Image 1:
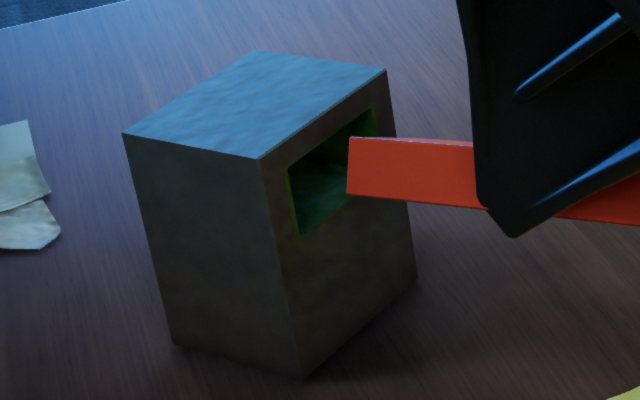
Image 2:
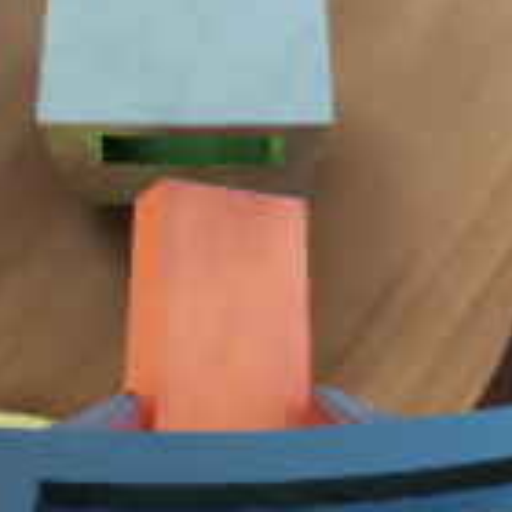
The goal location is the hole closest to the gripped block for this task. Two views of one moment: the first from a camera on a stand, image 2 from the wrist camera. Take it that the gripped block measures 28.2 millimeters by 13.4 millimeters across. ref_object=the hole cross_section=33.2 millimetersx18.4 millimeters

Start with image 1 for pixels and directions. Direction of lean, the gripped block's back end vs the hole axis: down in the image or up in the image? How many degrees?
up, 4 degrees
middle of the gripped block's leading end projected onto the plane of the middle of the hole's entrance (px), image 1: (351, 159)
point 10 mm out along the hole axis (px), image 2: (185, 202)
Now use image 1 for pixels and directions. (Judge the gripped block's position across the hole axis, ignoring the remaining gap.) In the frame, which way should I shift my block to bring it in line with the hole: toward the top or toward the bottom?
bottom
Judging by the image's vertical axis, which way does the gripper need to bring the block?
Down
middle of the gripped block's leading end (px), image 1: (384, 165)
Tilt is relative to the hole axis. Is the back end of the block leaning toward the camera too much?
Yes
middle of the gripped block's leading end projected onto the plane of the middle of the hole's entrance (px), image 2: (220, 151)
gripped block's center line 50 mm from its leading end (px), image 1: (568, 182)
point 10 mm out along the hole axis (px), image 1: (370, 178)
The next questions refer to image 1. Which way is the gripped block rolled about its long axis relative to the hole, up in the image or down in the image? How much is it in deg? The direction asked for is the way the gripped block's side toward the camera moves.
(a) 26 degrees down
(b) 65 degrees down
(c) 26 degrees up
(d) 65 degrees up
c
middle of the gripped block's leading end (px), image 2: (220, 200)
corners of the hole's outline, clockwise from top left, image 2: (91, 135), (279, 135), (272, 164), (101, 163)
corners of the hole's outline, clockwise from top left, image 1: (286, 168), (370, 107), (381, 174), (300, 238)
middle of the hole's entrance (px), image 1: (336, 171)
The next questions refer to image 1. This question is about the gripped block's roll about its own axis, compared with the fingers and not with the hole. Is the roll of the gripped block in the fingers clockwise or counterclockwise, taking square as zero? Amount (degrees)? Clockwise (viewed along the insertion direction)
clockwise, 28 degrees
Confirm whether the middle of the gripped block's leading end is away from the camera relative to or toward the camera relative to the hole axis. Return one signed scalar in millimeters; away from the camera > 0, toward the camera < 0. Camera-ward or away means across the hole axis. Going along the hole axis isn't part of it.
5
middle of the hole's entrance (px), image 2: (185, 151)
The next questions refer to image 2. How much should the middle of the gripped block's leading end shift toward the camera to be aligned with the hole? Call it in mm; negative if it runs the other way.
0
